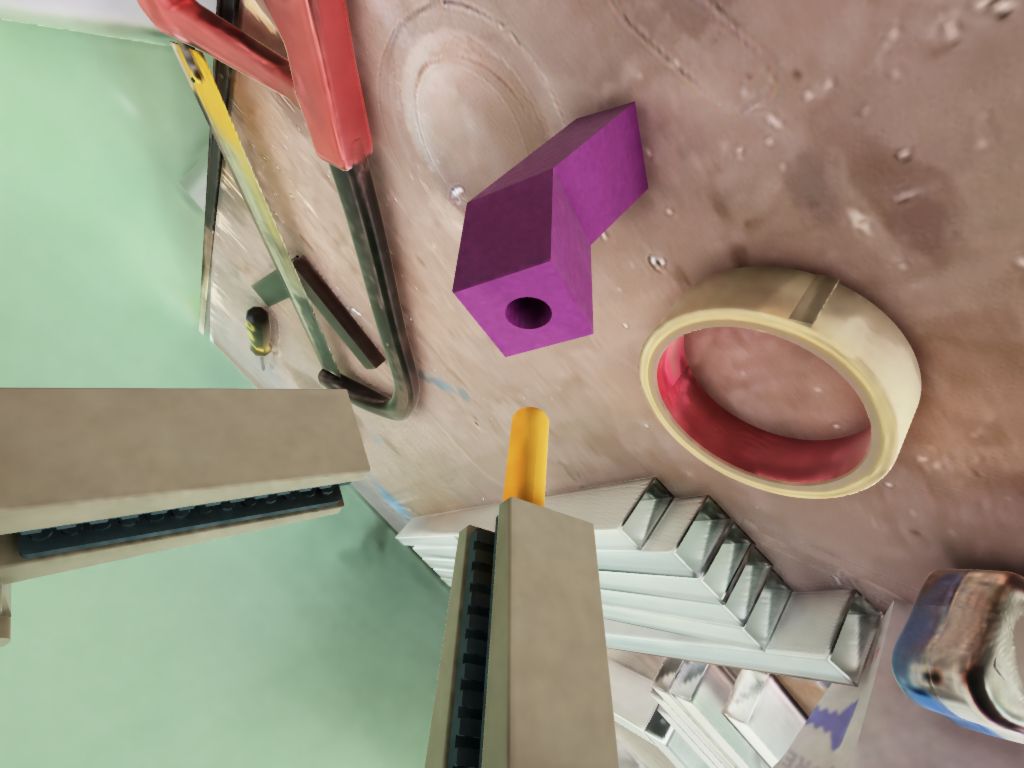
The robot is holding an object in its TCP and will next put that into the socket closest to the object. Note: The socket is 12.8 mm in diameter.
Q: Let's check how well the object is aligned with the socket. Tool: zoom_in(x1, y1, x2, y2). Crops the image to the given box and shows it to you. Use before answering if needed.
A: zoom_in(380, 200, 730, 550)
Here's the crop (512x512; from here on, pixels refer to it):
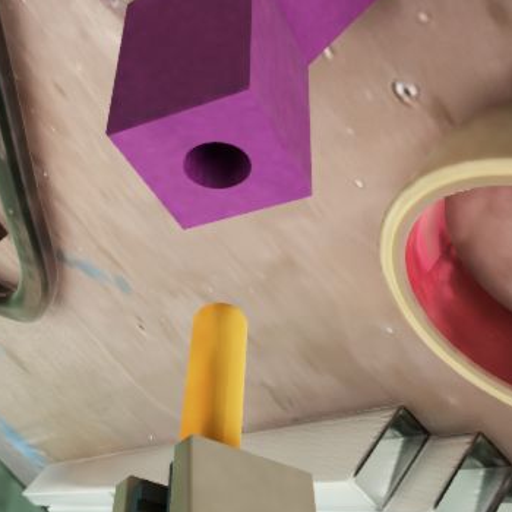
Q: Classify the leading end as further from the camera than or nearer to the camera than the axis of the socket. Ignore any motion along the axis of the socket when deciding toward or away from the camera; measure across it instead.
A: further
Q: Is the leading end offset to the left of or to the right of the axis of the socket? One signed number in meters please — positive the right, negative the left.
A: +0.002
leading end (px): (221, 310)
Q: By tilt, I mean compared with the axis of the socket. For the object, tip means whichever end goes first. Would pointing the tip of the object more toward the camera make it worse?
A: No
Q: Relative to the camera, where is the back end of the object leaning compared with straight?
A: Toward the camera
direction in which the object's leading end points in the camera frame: [0.09, -0.76, 0.65]
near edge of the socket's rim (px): (218, 141)
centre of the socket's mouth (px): (217, 166)
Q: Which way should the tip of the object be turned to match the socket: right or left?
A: Left
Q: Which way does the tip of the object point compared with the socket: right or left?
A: Right
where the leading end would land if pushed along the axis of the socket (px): (227, 177)
